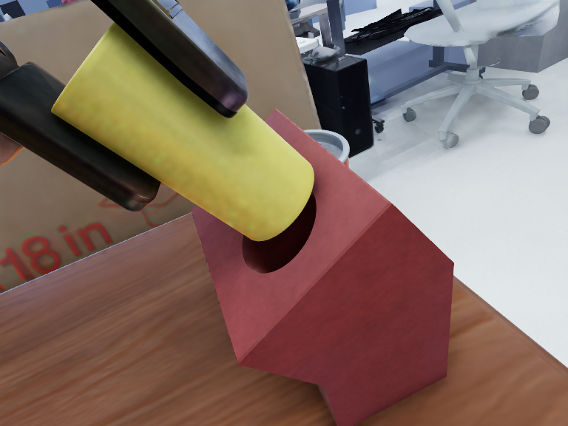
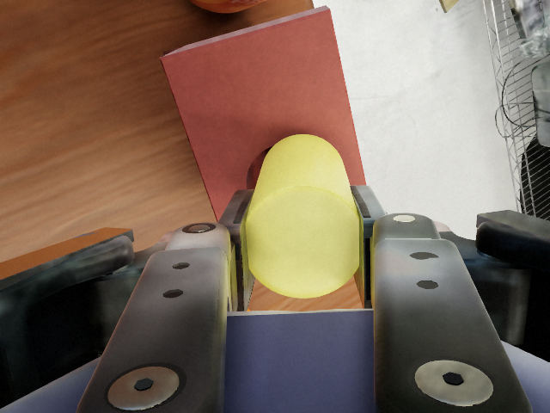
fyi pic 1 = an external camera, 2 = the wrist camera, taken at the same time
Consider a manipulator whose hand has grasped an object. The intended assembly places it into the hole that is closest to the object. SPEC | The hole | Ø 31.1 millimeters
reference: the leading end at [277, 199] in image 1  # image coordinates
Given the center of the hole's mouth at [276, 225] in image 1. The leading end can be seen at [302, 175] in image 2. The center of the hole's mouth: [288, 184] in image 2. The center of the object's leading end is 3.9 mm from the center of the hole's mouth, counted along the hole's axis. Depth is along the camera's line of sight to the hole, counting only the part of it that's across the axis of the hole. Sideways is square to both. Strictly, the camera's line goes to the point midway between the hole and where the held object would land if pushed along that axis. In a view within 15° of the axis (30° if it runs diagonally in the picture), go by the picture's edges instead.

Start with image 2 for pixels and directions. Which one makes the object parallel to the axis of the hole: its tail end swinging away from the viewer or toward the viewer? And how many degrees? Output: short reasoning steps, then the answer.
If it were straight, the object would be seen about 21° from end-on
It's seen about 16° from end-on
Its tail end leans 21 - 16 = 5° toward the viewer, so its leading end points away from the viewer
Final answer: Away, 5 degrees
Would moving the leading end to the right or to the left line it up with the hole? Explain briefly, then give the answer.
Leading end at [302, 175], hole at [288, 184]
Gap along the axis ≈ 3.9 mm
Pushed straight in, it lands at [302, 171]
Its miss has a component of 13.7 px to the right
Scale that way ≈ 2.74 px/mm
Offset = 13.7 / 2.74 = 5.0 mm
Final answer: Left
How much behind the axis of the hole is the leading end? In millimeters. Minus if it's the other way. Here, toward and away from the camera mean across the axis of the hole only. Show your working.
Image 2: leading end at [302, 175], hole at [288, 184]
Image 1: leading end at [277, 199], hole at [276, 225]
Let g be the gap along the axis, d the offset away from image 2's camera, and s the offset to the right in image 2
s ≈ 5.0 mm
In image 2 it looks -3.6 mm out along the axis: 0.37 g + 0.93 d - 0.04 s = -3.6
In image 1 it looks 4.1 mm out along the axis: 0.8 g - 0.5 d - 0.33 s = 4.1
Solving: g = 3.9 mm, d = -5.2 mm
Final answer: -5.2
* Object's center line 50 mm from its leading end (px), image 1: [130, 86]
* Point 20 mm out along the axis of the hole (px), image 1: [227, 195]
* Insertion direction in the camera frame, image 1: [0.67, 0.45, 0.60]
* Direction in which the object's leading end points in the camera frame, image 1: [0.67, 0.50, 0.54]
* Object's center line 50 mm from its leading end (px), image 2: [302, 229]
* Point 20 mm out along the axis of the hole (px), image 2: [286, 206]
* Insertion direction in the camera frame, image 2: [0.06, -0.41, 0.91]
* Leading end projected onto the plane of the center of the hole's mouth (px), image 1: [285, 204]
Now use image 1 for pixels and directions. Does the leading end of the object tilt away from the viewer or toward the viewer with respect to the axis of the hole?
Toward
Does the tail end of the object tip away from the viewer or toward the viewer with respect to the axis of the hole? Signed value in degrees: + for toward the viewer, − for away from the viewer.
-4
